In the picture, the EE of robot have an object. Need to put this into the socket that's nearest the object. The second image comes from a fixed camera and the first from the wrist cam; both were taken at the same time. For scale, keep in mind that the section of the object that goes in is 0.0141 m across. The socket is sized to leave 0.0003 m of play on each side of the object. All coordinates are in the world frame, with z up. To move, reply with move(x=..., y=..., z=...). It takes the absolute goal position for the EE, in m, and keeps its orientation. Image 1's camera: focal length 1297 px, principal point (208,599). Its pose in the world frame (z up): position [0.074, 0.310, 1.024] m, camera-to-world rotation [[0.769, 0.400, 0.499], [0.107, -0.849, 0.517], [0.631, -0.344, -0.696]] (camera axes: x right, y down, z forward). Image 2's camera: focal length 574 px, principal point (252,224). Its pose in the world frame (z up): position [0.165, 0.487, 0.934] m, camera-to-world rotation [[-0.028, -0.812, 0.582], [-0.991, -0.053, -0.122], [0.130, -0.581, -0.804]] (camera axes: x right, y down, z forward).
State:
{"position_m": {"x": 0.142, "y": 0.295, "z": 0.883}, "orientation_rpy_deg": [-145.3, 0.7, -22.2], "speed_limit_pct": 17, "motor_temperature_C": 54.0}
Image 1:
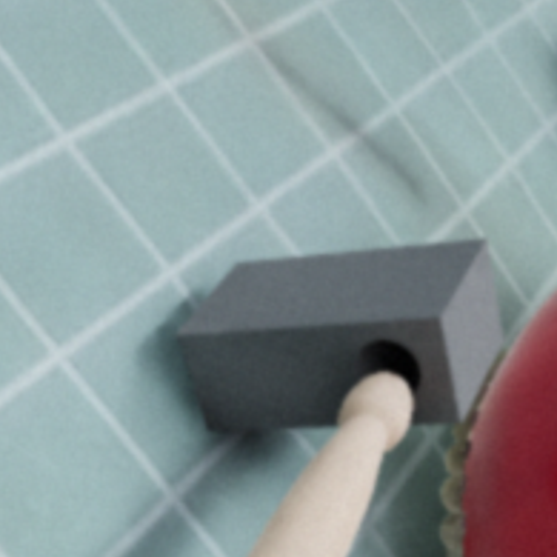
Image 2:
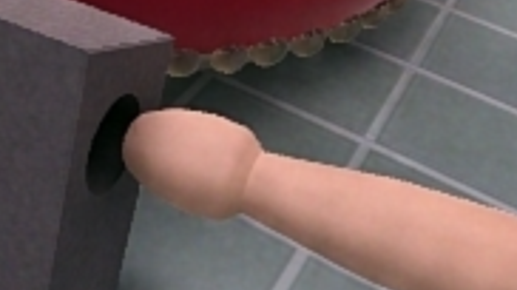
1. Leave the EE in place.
move(x=0.142, y=0.295, z=0.883)
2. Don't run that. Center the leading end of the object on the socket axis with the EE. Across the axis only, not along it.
move(x=0.139, y=0.296, z=0.884)
